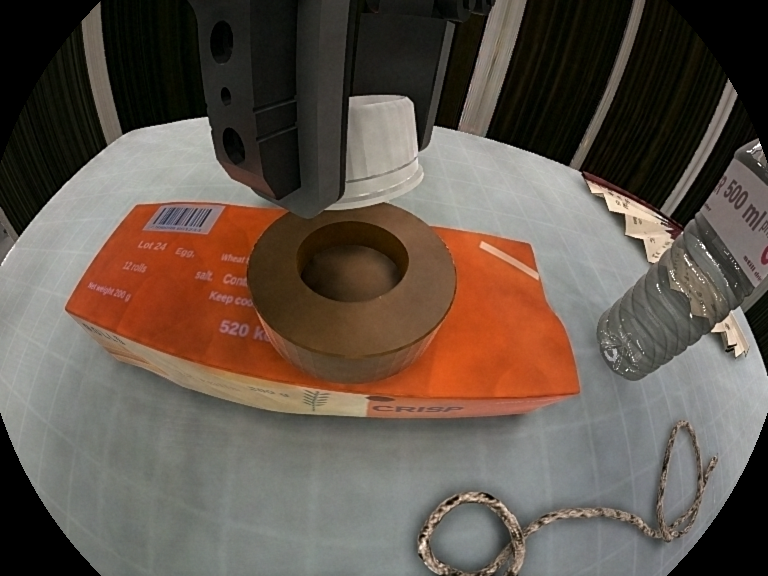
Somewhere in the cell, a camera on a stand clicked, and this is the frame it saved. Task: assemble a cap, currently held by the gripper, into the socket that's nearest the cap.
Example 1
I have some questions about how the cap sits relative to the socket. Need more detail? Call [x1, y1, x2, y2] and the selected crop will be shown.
[200, 70, 500, 370]
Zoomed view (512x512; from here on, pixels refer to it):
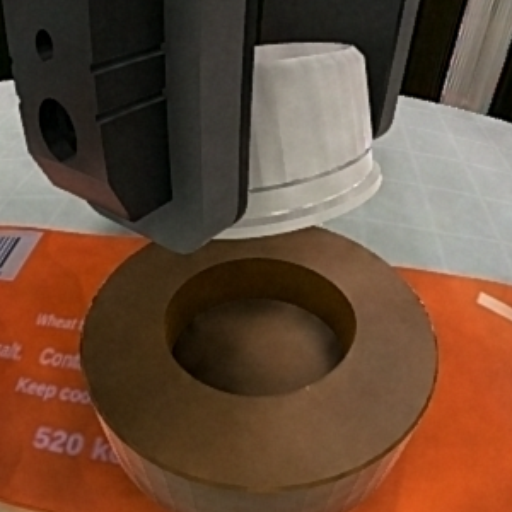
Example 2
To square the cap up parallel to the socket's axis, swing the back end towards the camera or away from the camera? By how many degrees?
9 degrees towards
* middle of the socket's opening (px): (261, 318)
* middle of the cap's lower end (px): (268, 186)
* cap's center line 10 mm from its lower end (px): (259, 117)
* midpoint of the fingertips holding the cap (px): (253, 118)
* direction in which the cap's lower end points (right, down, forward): [0.07, 0.72, 0.69]
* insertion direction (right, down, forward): [-0.13, 0.61, 0.78]
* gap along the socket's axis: 26.3 mm
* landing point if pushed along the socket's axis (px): (258, 317)
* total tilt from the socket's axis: 14 degrees
